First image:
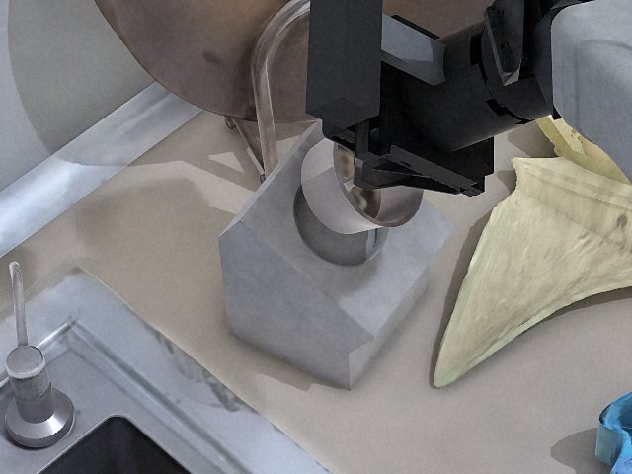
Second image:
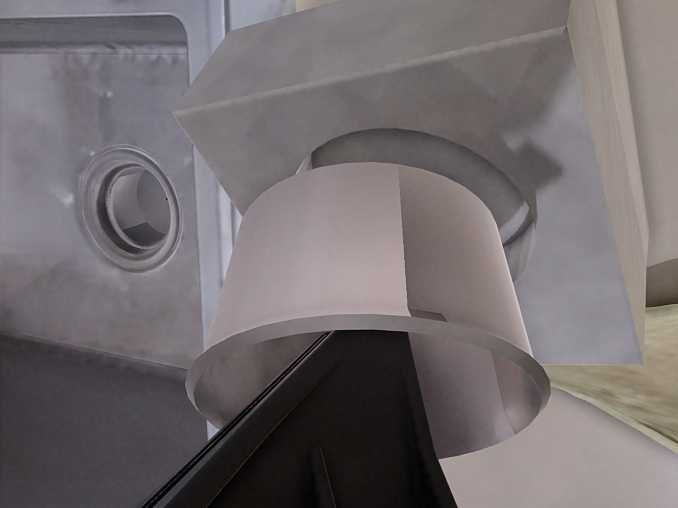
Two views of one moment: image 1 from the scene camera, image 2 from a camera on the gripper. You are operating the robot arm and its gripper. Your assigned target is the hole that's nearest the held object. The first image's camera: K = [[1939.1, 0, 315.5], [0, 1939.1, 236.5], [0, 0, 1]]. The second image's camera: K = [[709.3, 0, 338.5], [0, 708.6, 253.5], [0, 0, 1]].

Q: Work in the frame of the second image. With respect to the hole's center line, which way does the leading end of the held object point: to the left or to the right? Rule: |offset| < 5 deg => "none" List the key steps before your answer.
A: Leading end at (367, 247)
10 mm back along its center line: (367, 286)
If it were straight, that would be at (354, 282)
The difference has a component of 12.9 px to the right
At about 4.77 px/mm, that's 12.9 / 4.77 = 2.7 mm
Its rear end leans asin(2.7 / 10) = 16° that way, so its leading end points to the left
Answer: Left

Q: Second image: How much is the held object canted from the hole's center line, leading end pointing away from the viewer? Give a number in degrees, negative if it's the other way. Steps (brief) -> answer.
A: If it were straight, the held object would be seen about 51° from end-on
It's seen about 55° from end-on
Its rear end leans 55 - 51 = 4° away from the viewer, so its leading end points toward the viewer
Answer: -4

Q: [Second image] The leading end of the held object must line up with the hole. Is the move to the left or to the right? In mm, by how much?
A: 7.3 mm right

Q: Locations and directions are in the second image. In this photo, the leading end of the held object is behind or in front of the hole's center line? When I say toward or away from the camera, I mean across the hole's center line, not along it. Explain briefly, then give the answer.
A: The second image: leading end at (367, 247), hole at (407, 227)
The first image: leading end at (338, 187), hole at (341, 215)
Let g be the gap along the axis, d the offset away from the second image's camera, and s the offset to the right in the second image
s ≈ -7.3 mm
In the second image it looks 6.9 mm out along the axis: 0.74 g + 0.67 d + 0.02 s = 6.9
In the first image it looks -14.2 mm across the axis (down is positive): 0.94 d + 0.33 s = -14.2
Solving: g = 20.9 mm, d = -12.5 mm
Answer: In front
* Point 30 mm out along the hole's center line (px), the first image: (363, 200)
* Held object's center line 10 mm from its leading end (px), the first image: (349, 182)
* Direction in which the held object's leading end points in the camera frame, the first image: [-0.63, 0.27, 0.73]
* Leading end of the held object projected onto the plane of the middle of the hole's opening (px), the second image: (390, 183)
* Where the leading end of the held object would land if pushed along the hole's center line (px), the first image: (324, 198)
